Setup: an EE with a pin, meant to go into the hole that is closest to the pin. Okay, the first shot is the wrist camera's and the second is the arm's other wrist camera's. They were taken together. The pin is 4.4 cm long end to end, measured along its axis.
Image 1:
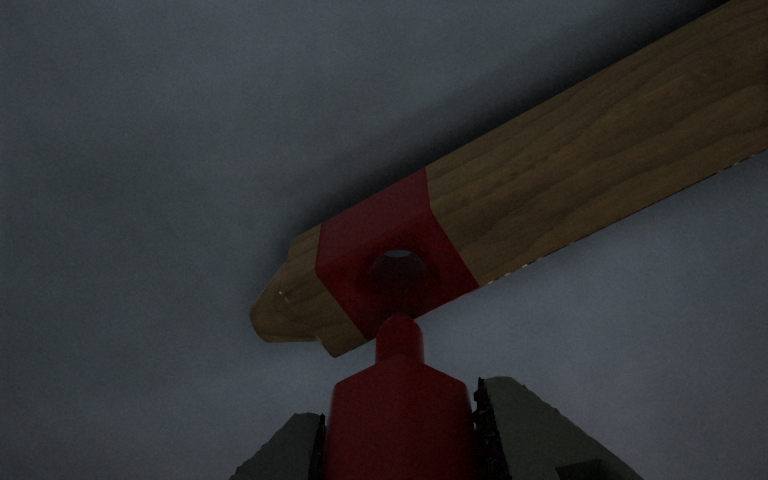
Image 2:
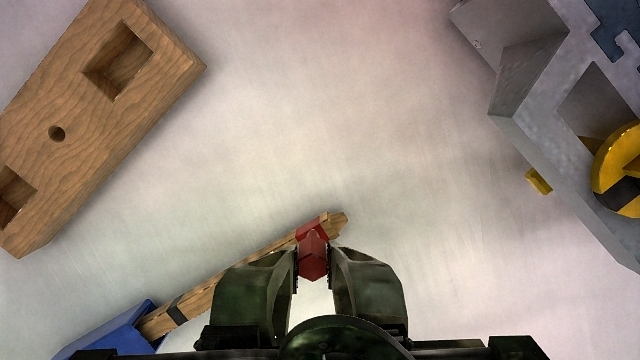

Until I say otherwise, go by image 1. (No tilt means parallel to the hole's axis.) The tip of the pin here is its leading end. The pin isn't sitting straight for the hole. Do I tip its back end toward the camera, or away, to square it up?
Away
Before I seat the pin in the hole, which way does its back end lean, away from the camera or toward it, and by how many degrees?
Toward the camera, by 4.5 degrees.
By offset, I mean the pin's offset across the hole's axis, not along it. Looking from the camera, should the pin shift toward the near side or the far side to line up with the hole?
Near side
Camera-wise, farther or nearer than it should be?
Farther
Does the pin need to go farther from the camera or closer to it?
Closer to the camera, by 6.8 mm.
